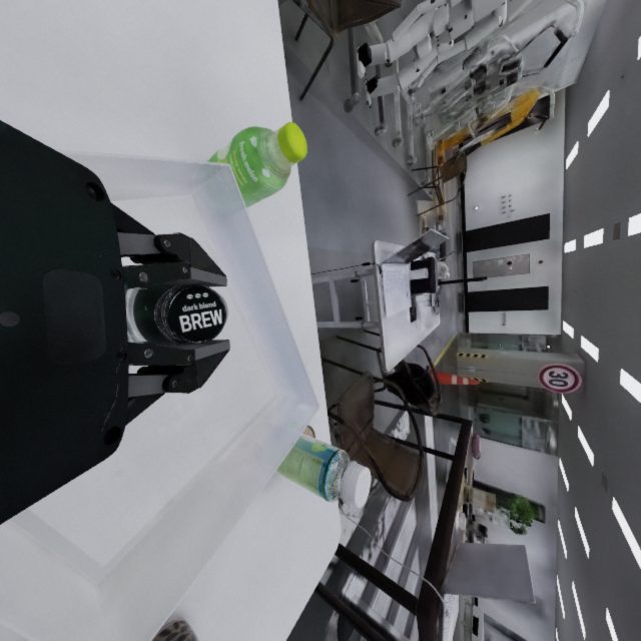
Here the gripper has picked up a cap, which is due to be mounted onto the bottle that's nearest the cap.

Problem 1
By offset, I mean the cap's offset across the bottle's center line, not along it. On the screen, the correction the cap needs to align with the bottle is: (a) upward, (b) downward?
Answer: (a) upward

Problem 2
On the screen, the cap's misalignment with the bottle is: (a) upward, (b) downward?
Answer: (b) downward

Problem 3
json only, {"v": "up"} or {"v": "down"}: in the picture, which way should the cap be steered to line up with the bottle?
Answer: {"v": "up"}

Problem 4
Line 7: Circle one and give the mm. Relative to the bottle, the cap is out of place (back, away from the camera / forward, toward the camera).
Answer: Forward, toward the camera, 15 mm

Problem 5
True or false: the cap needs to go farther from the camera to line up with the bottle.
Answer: True
